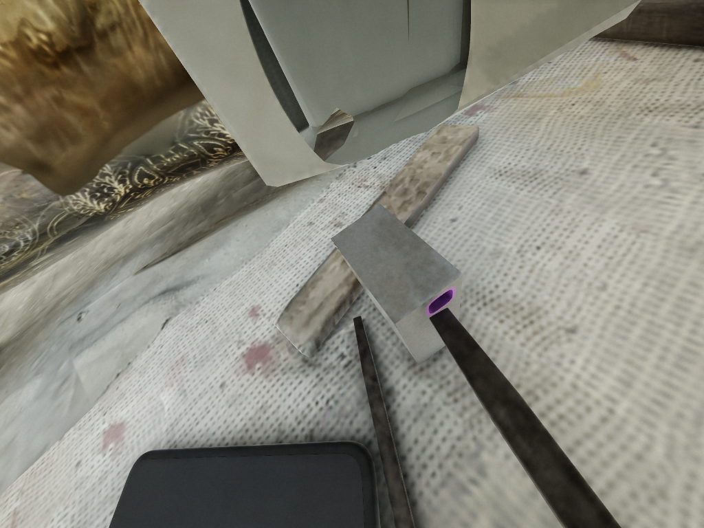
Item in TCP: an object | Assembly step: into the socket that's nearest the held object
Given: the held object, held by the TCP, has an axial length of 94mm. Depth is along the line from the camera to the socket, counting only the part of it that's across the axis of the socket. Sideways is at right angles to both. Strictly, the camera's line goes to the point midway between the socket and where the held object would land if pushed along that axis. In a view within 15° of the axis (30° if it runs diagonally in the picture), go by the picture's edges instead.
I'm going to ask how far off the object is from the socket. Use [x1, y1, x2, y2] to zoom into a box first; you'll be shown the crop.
[350, 280, 530, 460]
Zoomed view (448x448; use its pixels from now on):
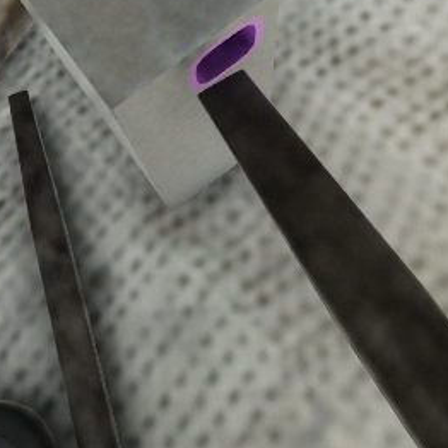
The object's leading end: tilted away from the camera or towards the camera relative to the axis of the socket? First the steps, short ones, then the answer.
If it were straight, the object would be seen about 74° from end-on
It's seen about 79° from end-on
Its back end leans 79 - 74 = 5° away from the camera, so its leading end points towards the camera
So: towards
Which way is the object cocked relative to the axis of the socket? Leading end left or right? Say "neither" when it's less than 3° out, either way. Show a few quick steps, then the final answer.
Leading end at [220, 82]
30 mm back along its center line: [403, 341]
If it were straight, that would be at [444, 323]
The difference has a component of 43.6 px left
At about 10.41 px/mm, that's 43.6 / 10.41 = 4.2 mm
Its back end leans asin(4.2 / 30) = 8° that way, so its leading end points right
So: right
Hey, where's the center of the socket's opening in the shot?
[226, 55]
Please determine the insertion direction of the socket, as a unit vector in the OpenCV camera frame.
[-0.48, -0.63, 0.62]
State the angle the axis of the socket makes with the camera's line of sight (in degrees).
72°
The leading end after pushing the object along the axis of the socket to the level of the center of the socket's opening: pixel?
[205, 67]
